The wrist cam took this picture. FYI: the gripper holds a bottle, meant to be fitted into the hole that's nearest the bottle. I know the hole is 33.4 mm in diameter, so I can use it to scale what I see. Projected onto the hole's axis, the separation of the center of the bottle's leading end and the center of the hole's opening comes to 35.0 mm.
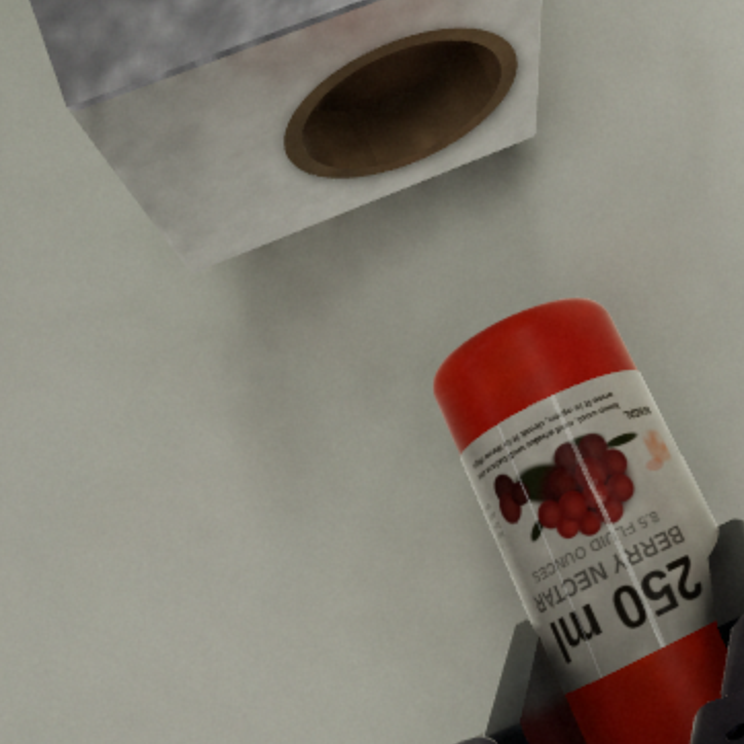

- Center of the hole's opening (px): [404, 108]
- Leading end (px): [514, 337]
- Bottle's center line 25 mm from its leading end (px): [579, 475]
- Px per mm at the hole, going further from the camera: 3.0
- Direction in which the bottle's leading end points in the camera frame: [-0.42, -0.84, 0.34]
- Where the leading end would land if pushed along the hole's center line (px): [431, 163]
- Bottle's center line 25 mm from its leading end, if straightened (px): [579, 475]
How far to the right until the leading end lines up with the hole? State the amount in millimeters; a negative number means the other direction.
0
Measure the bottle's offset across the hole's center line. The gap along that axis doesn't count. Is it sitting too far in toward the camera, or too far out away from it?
Too far out away from it
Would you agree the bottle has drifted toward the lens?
No
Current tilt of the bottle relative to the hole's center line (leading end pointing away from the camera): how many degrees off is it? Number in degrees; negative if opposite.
0
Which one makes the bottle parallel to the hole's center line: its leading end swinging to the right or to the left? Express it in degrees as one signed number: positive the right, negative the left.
0
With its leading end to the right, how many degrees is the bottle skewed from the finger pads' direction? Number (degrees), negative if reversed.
-2
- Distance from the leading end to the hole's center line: 23 mm
